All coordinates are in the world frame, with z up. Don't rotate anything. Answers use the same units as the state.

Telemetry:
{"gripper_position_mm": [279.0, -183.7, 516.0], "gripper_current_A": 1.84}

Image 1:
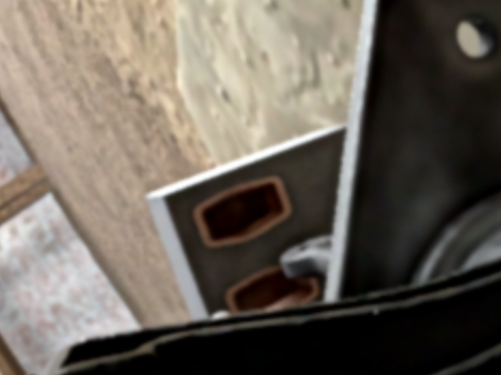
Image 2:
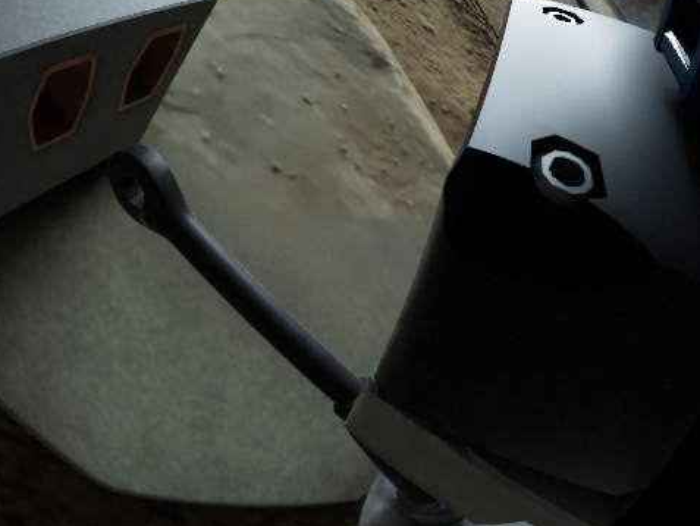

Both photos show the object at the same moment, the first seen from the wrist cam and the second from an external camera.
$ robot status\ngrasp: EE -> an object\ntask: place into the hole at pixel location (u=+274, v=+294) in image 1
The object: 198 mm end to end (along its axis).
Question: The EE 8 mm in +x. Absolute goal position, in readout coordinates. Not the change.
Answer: [287.0, -183.7, 516.0]
